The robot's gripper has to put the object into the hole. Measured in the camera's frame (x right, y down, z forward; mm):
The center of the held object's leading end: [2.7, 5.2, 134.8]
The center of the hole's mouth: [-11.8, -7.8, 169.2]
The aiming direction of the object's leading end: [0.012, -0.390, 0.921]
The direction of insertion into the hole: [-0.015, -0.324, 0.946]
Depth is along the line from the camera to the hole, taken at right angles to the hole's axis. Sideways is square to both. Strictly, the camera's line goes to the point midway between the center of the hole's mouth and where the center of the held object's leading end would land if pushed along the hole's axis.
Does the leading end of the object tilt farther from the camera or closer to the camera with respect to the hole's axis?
Closer
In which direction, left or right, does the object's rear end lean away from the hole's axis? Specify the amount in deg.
Left, 1.3°
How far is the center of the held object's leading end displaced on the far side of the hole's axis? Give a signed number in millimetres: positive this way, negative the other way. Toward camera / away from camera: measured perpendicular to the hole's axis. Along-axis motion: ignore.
0.5
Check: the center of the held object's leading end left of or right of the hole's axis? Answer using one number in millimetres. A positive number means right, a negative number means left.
14.1
